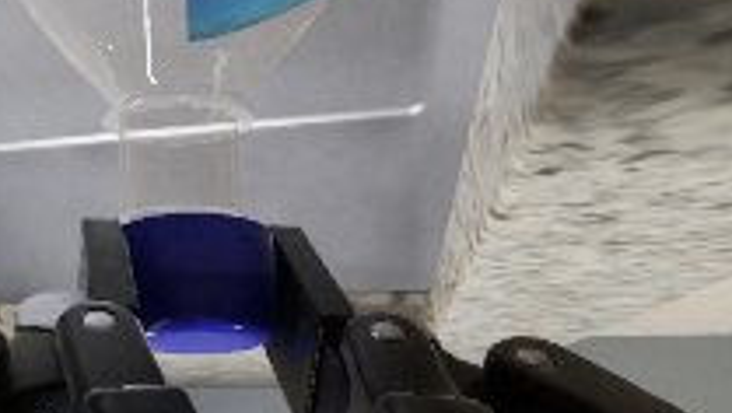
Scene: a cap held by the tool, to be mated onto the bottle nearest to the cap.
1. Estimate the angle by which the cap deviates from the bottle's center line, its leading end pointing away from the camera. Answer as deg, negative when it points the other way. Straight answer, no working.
5.9

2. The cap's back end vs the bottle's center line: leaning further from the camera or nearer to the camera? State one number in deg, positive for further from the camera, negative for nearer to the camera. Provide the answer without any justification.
-5.9

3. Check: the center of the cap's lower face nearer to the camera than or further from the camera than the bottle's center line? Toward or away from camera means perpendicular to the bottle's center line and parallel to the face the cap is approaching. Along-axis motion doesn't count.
Nearer
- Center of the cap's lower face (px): [191, 236]
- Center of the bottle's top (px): [180, 219]
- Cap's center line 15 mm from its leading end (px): [193, 316]
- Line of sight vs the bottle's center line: 78.2 degrees
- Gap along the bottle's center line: 6 mm
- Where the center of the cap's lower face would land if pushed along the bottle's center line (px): [190, 204]
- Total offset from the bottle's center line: 14 mm
